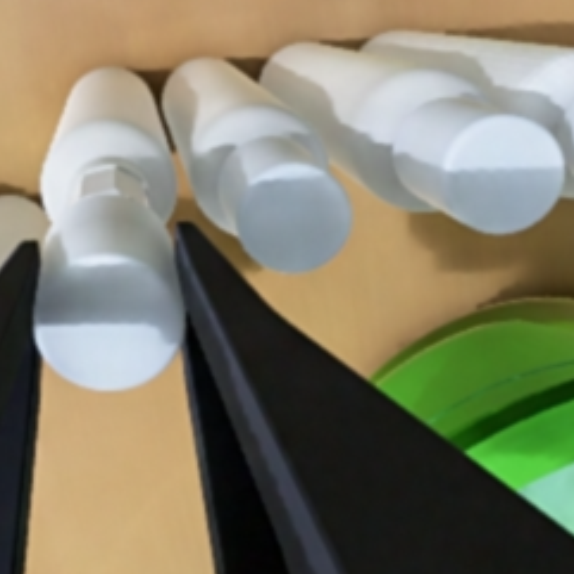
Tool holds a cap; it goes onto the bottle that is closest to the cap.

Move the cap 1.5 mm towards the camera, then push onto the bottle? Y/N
No. That move goes the wrong way. Tilt the cap's back end 5 degrees towards the camera, pivoting on its leading end. Move the cap 1.5 mm away from the camera. Then guide it straight on.

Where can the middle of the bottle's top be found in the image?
(108, 232)

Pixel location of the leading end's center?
(108, 253)

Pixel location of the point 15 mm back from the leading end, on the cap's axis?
(108, 299)

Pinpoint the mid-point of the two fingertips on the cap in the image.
(107, 256)

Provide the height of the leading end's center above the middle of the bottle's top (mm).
13.7

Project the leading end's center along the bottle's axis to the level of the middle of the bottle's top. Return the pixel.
(108, 225)

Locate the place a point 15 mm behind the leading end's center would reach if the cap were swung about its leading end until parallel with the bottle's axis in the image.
(107, 292)

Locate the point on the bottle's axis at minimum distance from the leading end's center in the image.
(108, 261)
